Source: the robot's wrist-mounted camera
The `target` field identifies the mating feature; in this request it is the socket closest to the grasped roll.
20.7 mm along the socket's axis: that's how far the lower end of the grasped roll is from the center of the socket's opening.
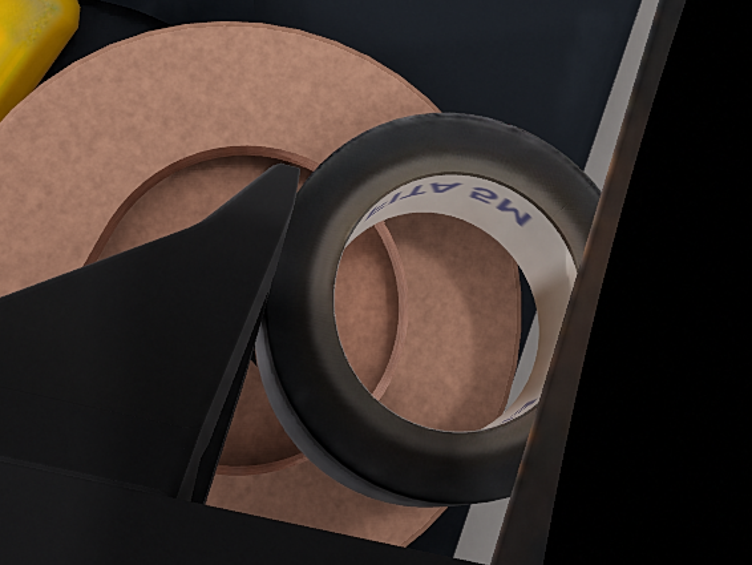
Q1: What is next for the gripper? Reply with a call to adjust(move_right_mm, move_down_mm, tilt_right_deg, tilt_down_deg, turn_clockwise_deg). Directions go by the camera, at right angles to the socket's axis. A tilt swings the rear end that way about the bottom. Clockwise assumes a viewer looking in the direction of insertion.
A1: adjust(-24.9, -2.4, -2, 9, 0)

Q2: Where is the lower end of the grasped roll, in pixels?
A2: (418, 326)

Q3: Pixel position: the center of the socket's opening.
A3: (236, 309)

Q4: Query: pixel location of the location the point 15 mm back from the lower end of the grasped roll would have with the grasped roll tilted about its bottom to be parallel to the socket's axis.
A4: (437, 327)

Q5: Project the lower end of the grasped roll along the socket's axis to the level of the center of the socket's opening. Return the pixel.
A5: (397, 325)
